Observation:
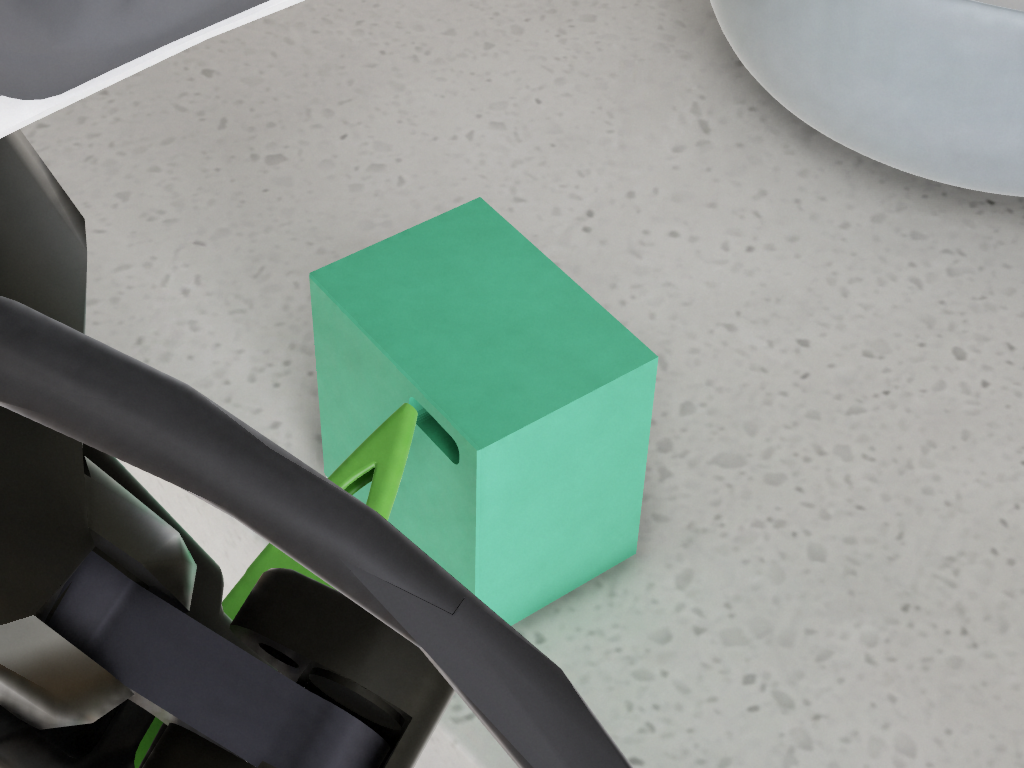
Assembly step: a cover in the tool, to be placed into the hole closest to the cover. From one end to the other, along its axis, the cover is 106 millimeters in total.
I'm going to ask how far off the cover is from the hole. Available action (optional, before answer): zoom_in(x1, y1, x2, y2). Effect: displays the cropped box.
zoom_in(260, 290, 510, 540)
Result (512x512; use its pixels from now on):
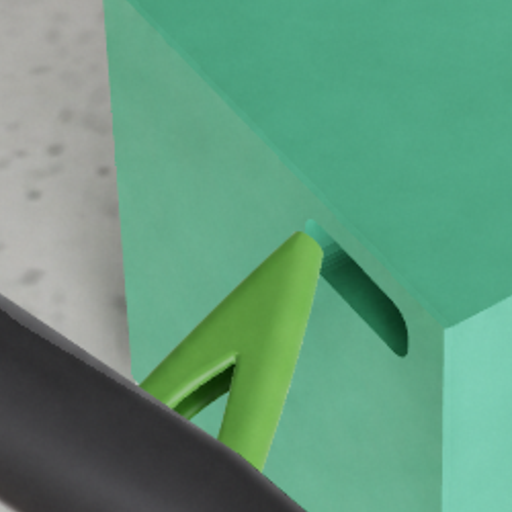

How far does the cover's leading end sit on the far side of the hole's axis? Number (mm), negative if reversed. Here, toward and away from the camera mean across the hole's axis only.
-9

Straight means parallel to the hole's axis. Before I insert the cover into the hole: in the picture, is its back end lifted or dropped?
Dropped

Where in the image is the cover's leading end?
(310, 243)

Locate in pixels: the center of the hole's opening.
(356, 287)

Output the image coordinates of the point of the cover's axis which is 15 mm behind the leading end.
(215, 392)

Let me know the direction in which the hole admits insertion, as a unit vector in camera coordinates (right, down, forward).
[0.81, -0.41, 0.43]

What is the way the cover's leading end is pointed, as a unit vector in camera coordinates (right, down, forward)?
[0.50, -0.81, 0.31]

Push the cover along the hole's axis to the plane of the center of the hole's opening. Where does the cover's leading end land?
(367, 214)
